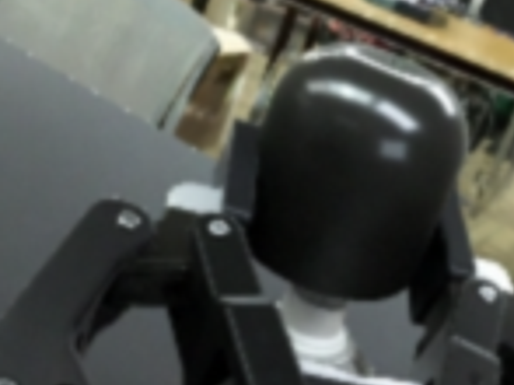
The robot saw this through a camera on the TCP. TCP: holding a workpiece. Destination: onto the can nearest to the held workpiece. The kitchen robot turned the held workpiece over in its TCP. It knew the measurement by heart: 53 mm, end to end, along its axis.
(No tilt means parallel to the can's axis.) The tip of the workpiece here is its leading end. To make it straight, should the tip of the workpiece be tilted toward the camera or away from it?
The tip should be tilted 3° toward the camera.
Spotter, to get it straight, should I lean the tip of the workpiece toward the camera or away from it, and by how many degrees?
Toward the camera, 3°
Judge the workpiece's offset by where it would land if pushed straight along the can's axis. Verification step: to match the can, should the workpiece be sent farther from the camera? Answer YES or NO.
NO
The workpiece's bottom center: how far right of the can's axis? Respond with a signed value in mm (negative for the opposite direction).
-5.1
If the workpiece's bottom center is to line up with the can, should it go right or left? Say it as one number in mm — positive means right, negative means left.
5.1
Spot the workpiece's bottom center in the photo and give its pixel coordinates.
[321, 241]
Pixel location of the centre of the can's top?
[320, 292]
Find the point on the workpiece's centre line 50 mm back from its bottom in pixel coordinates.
[389, 73]
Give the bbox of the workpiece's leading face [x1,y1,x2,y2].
[227, 190, 411, 301]
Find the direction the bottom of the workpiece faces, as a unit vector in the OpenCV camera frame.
[-0.32, 0.92, 0.22]
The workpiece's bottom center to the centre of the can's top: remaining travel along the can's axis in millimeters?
11.9 mm
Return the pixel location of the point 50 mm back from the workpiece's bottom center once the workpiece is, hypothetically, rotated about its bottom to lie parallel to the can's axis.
[388, 71]
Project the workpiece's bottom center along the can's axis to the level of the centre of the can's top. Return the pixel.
[306, 277]
